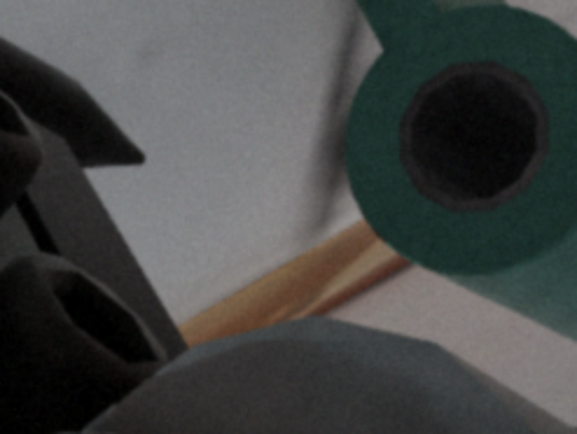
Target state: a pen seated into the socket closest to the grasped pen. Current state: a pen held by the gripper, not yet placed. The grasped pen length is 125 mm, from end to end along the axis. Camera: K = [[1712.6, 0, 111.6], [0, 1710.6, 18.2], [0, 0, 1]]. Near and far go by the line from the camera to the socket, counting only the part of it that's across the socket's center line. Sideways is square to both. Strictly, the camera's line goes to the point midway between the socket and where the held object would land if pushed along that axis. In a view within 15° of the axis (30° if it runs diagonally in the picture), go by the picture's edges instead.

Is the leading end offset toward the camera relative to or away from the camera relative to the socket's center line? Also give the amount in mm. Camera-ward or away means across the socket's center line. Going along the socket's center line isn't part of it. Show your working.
Leading end at x=140, y=159, socket at x=472, y=135
Gap along the axis ≈ 29.4 mm
Pushed straight in, it lands at x=292, y=228
Its miss has a component of 111.5 px away from the camera
Scale that way ≈ 9.95 px/mm
Offset = 111.5 / 9.95 = 11.2 mm
So: away, 11.2 mm
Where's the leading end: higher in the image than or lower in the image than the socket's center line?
lower
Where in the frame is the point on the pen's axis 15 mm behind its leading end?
x=35, y=117
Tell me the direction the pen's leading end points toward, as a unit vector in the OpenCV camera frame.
[0.53, 0.27, 0.80]
